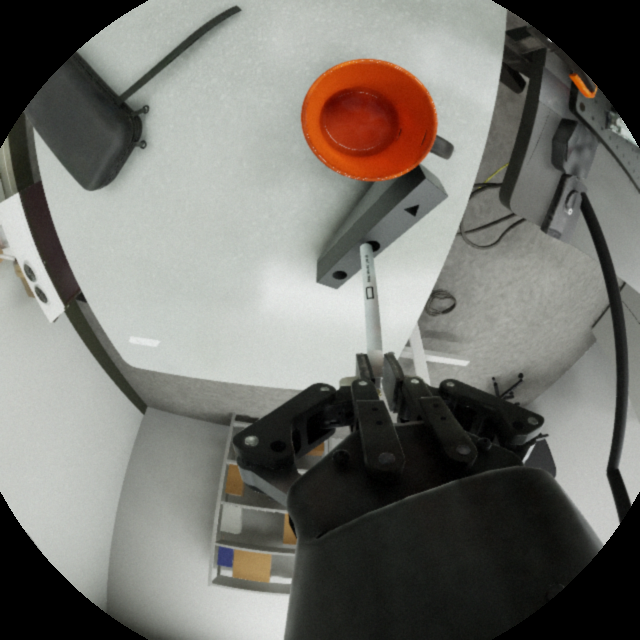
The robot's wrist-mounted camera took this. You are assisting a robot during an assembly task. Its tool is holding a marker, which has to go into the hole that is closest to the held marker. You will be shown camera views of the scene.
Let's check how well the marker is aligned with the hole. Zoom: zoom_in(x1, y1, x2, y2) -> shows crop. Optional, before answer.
zoom_in(310, 210, 410, 310)
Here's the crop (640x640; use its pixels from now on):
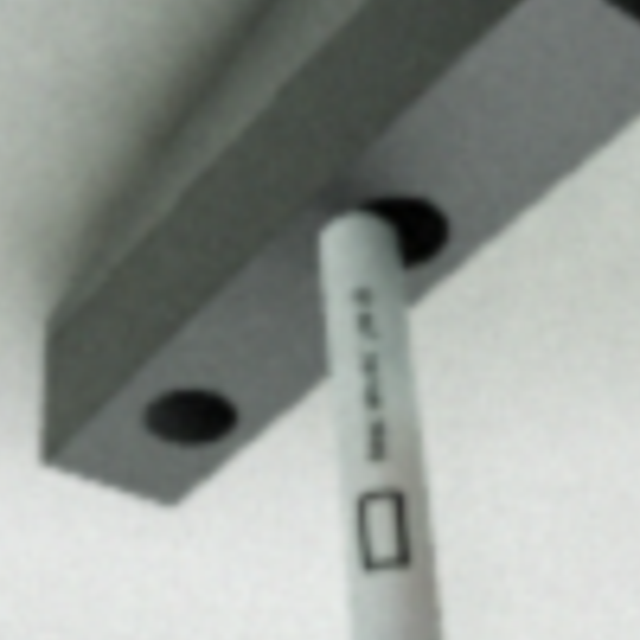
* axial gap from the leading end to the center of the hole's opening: 0.49 cm
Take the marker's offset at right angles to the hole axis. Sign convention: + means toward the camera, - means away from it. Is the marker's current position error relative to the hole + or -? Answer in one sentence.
The error is +.
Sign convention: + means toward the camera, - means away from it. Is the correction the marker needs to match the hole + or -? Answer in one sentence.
The correction is -.
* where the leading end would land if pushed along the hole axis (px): (354, 211)
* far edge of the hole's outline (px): (399, 269)
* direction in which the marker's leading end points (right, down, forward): [0.04, -0.87, 0.49]
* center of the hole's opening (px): (395, 233)
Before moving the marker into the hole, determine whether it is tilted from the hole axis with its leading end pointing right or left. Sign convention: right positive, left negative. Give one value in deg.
0
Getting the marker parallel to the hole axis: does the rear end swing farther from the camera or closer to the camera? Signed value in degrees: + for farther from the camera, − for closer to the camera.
4
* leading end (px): (358, 237)
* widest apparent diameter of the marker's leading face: 78 px
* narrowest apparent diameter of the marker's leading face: 55 px
